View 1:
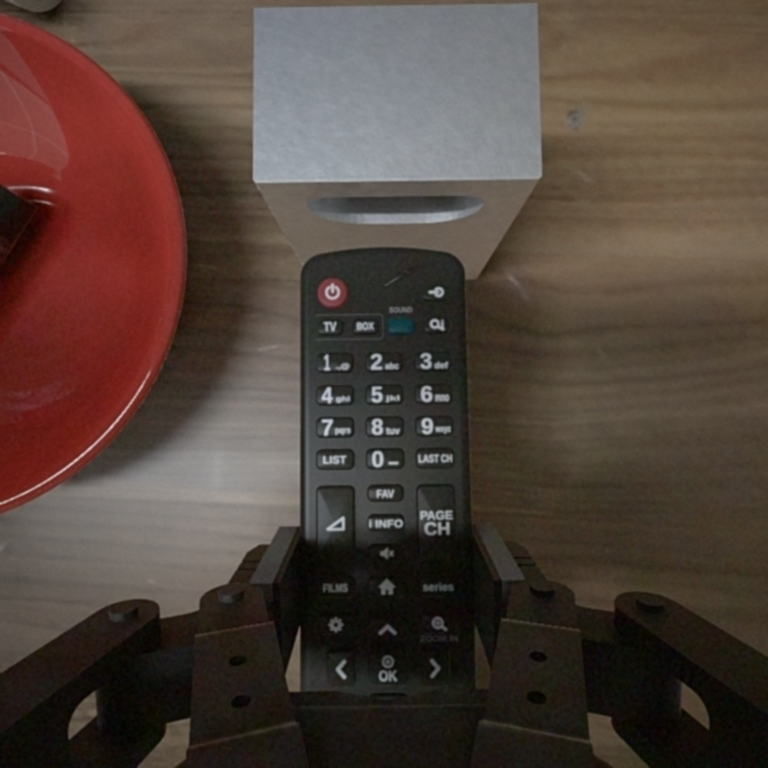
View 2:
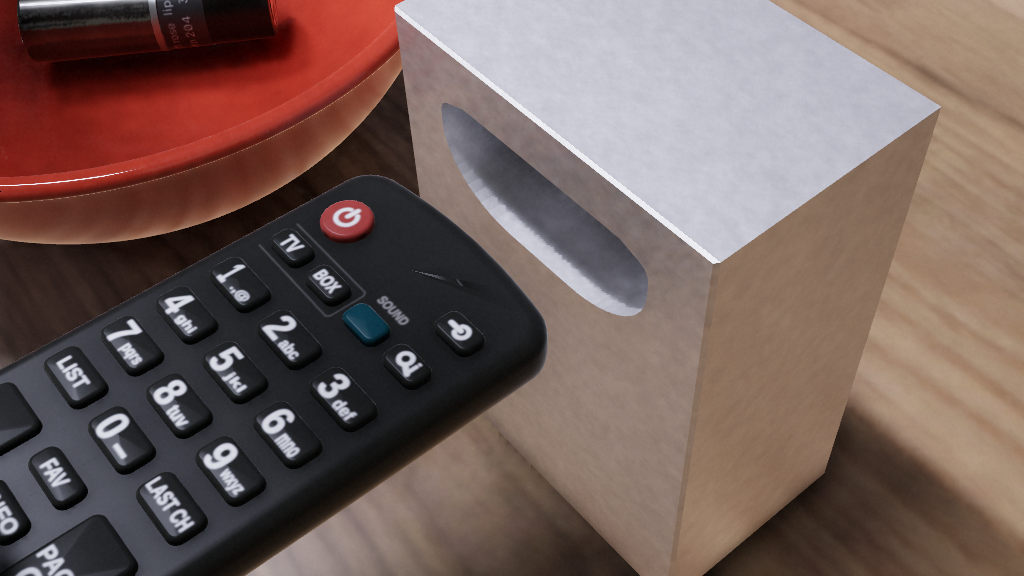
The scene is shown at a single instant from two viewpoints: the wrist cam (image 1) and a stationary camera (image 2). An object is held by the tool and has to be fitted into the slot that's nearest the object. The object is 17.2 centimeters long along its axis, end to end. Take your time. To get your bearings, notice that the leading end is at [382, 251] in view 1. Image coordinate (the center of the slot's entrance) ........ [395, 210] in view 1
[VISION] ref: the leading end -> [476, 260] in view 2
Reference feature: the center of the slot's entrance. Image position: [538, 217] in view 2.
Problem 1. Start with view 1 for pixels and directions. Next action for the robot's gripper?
Move the object 3.5 mm right and 5.7 mm toward the camera. Then guide it straight in.
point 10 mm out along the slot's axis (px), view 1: [395, 247]
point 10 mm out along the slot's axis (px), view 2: [485, 250]
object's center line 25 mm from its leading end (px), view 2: [339, 349]
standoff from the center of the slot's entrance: 9.2 mm
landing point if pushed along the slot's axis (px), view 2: [524, 230]
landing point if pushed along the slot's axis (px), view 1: [382, 218]
